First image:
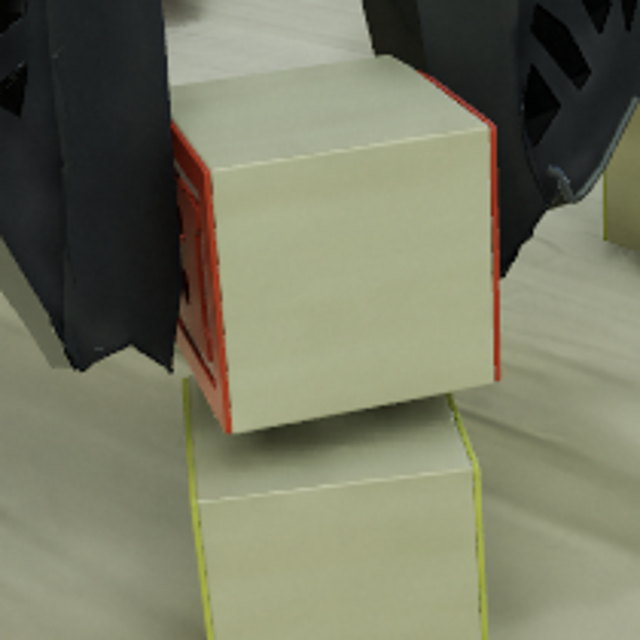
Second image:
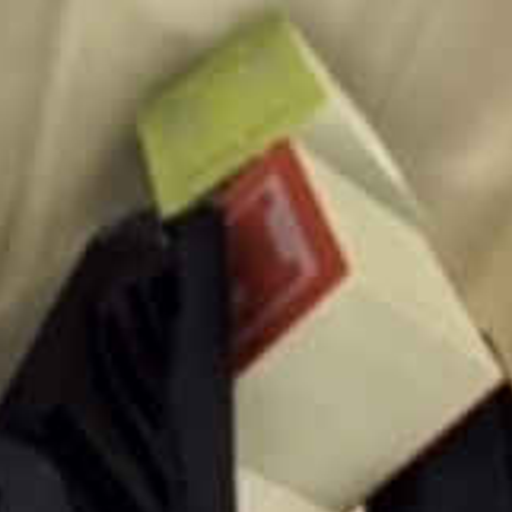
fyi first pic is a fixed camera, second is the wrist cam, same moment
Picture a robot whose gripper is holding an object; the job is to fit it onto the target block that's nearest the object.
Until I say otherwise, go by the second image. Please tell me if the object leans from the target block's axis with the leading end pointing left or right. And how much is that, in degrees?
1 deg right
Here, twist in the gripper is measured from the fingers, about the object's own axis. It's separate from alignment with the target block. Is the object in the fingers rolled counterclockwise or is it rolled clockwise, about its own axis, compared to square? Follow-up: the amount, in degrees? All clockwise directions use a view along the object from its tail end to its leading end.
8 deg clockwise
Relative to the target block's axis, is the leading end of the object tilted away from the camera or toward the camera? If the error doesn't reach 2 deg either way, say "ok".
ok
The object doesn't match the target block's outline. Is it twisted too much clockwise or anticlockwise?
anticlockwise
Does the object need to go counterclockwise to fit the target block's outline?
No
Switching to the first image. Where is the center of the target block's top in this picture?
[320, 417]
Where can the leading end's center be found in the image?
[325, 353]
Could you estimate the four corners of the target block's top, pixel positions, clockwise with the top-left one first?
[180, 374], [434, 344], [481, 466], [188, 502]
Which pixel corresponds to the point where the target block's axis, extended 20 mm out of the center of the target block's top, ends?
[305, 252]
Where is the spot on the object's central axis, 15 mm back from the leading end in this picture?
[318, 228]
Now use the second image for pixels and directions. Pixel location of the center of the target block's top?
[302, 222]
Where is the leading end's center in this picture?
[287, 256]
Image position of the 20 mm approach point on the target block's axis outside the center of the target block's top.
[343, 314]
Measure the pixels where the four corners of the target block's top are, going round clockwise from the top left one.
[162, 219], [330, 99], [432, 225], [278, 331]
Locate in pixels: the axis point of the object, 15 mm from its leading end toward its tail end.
[315, 327]
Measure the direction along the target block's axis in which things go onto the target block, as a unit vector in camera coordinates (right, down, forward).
[-0.24, -0.51, 0.83]
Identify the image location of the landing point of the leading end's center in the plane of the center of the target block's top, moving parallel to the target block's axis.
[277, 231]
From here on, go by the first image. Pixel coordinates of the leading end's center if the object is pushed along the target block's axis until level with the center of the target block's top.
[330, 400]
